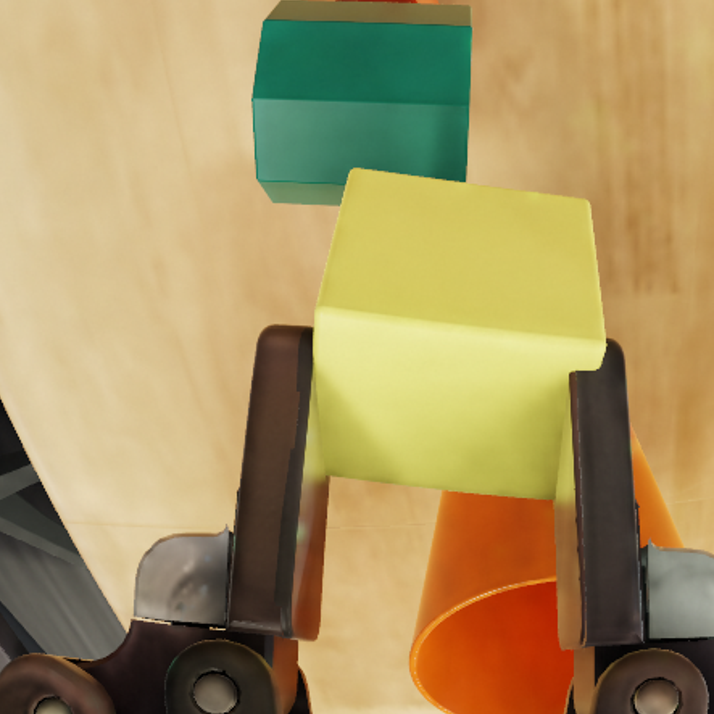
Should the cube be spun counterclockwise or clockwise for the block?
Counterclockwise

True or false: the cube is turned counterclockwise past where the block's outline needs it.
False

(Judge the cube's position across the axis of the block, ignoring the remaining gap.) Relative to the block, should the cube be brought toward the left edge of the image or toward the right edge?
It should be brought toward the left edge.

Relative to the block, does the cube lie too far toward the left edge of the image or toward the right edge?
It lies too far toward the right edge.

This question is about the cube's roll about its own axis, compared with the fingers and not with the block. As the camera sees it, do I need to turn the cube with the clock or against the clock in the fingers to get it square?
against

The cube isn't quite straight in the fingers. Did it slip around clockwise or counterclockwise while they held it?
It slipped around clockwise, 6.6 degrees.

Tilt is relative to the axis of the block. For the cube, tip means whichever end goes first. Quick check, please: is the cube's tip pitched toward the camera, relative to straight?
Yes

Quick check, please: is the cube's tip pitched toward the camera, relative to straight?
Yes

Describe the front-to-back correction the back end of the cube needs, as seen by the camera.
Leaning toward the camera

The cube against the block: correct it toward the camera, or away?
toward the camera
